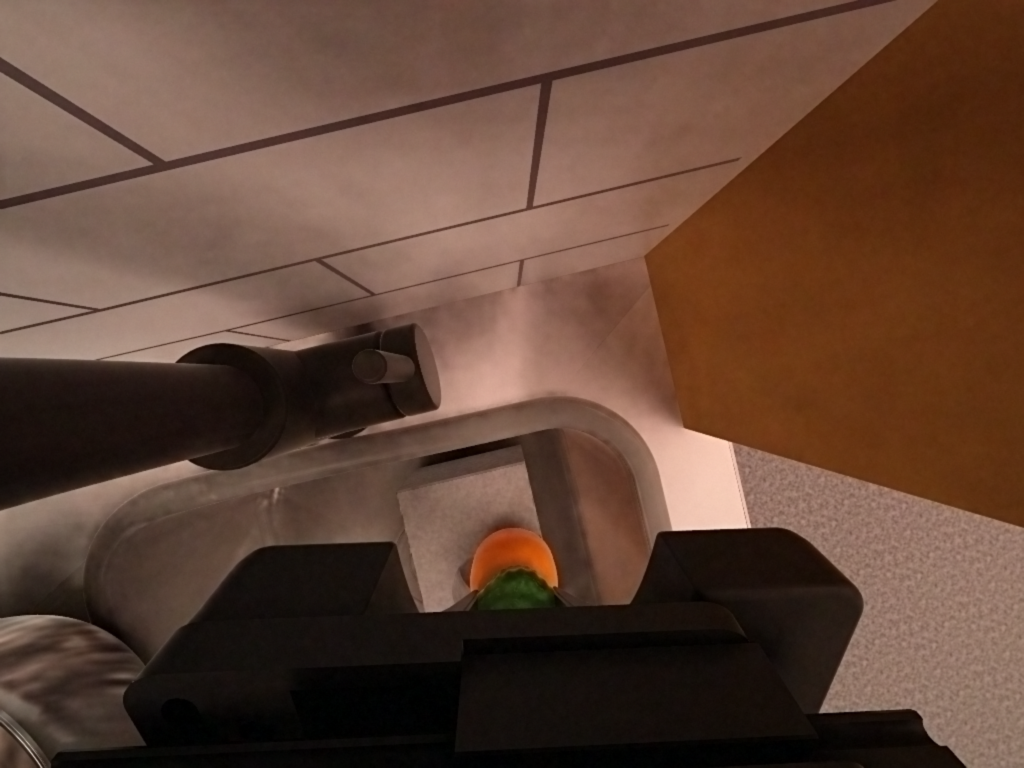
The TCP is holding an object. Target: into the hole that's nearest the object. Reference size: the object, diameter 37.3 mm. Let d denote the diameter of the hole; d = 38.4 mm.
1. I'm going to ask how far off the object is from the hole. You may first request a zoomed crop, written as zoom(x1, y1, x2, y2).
zoom(360, 450, 620, 710)
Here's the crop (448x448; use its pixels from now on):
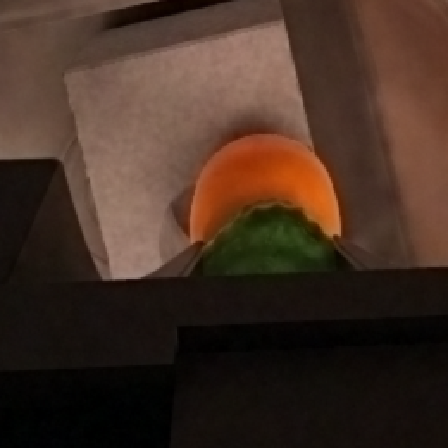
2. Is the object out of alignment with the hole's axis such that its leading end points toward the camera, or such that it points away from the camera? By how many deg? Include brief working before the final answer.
Leading end at (264, 202)
30 mm back along its center line: (266, 263)
If it were straight, that would be at (267, 273)
The difference has a component of 9.5 px toward the camera
At about 4.52 px/mm, that's 9.5 / 4.52 = 2.1 mm
Its rear end leans asin(2.1 / 30) = 4° that way, so its leading end points away from the camera
So: Away, 4 deg
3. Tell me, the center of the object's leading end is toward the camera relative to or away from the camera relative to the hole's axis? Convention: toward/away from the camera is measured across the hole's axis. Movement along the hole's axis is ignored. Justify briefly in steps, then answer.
Leading end at (264, 202), hole at (226, 241)
Gap along the axis ≈ 10.1 mm
Pushed straight in, it lands at (263, 184)
Its miss has a component of 57.2 px toward the camera
Scale that way ≈ 3.52 px/mm
Offset = 57.2 / 3.52 = 16.2 mm
So: Toward
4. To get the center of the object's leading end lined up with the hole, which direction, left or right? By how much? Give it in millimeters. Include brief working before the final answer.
Leading end at (264, 202), hole at (226, 241)
Gap along the axis ≈ 10.1 mm
Pushed straight in, it lands at (263, 184)
Its miss has a component of 36.0 px right
Scale that way ≈ 3.56 px/mm
Offset = 36.0 / 3.56 = 10.1 mm
So: Left, 10.1 mm
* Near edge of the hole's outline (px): (227, 173)
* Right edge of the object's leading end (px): (334, 203)
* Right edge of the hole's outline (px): (295, 241)
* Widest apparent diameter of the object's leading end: 142 px
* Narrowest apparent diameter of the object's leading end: 138 px
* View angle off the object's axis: 23 deg
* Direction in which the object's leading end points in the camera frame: [-0.01, 0.05, 1.00]
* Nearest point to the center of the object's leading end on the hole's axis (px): (225, 263)
